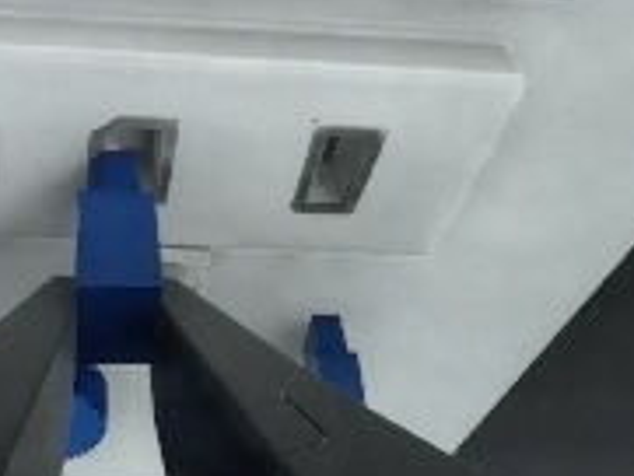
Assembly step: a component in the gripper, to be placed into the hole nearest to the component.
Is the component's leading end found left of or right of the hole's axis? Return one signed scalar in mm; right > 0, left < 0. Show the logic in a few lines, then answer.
Leading end at (111, 183), hole at (130, 162)
Gap along the axis ≈ 1.5 mm
Pushed straight in, it lands at (111, 176)
Its miss has a component of 18.7 px left
Scale that way ≈ 5.54 px/mm
Offset = 18.7 / 5.54 = 3.4 mm
=> -3.4
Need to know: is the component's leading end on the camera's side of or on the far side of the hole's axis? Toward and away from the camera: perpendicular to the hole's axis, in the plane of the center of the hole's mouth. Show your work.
Leading end at (111, 183), hole at (130, 162)
Gap along the axis ≈ 1.5 mm
Pushed straight in, it lands at (111, 176)
Its miss has a component of 13.9 px away from the camera
Scale that way ≈ 3.62 px/mm
Offset = 13.9 / 3.62 = 3.8 mm
=> Far side
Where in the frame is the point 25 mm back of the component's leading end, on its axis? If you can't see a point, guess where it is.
(114, 317)
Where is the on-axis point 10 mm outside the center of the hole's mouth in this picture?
(130, 210)
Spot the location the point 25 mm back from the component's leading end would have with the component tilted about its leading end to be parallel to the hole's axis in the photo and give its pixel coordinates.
(106, 320)
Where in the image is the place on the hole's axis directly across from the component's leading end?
(130, 169)
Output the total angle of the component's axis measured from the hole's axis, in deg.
4°
